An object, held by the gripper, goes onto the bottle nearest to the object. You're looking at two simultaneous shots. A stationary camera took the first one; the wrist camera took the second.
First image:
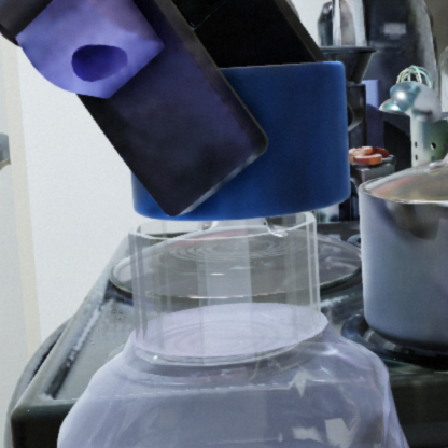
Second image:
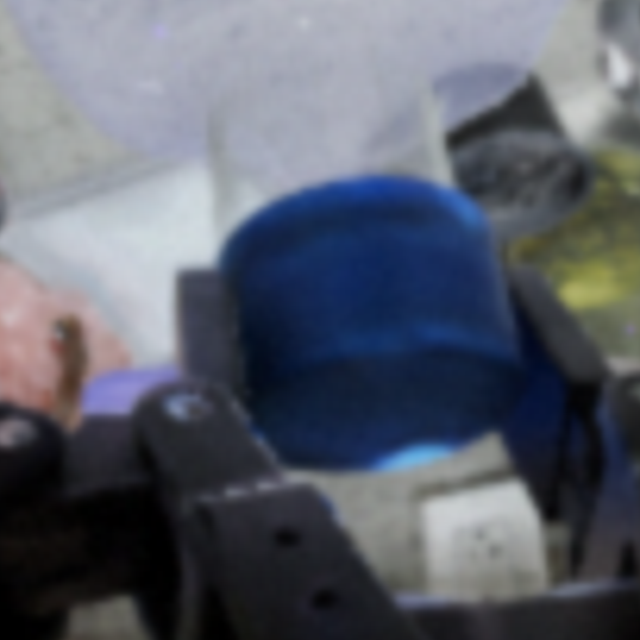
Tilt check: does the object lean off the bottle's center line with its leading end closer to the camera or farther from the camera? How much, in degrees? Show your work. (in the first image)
If it were straight, the object would be seen about 82° from end-on
It's seen about 82° from end-on
Its rear end leans 82 - 82 = 0°
=> 0°
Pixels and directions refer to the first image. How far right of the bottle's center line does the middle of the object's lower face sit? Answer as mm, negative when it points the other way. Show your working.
Leading end at (243, 205), bottle at (222, 222)
Gap along the axis ≈ 2.9 mm
Pushed straight on, it lands at (244, 220)
Its miss has a component of 21.4 px right
Scale that way ≈ 5.21 px/mm
Offset = 21.4 / 5.21 = 4.1 mm
=> 4.1
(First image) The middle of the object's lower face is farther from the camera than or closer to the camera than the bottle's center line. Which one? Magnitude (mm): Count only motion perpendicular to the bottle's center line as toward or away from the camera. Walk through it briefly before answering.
The first image: leading end at (243, 205), bottle at (222, 222)
The second image: leading end at (353, 255), bottle at (335, 227)
Let g be the gap along the axis, d the offset away from the first image's camera, and s the offset to the right in the first image
s ≈ 4.1 mm
In the first image it looks 3.1 mm out along the axis: 0.99 g + 0.16 d = 3.1
In the second image it looks 2.1 mm across the axis (right is positive): 0.96 d + 0.26 s = 2.1
Solving: g = 3.0 mm, d = 1.1 mm
=> 1.1 mm farther
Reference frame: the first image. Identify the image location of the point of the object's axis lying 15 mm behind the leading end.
(238, 128)
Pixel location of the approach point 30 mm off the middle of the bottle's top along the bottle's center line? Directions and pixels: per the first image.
(212, 66)
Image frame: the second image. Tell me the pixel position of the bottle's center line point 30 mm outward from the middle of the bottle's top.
(358, 415)
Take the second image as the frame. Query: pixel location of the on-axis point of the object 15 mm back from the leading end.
(366, 345)
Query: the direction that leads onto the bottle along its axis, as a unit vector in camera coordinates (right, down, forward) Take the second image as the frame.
[-0.01, -0.79, 0.62]
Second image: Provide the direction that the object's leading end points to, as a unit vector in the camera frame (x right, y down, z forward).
[-0.02, -0.78, 0.62]
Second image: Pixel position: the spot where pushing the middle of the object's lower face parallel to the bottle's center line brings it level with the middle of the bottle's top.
(351, 238)
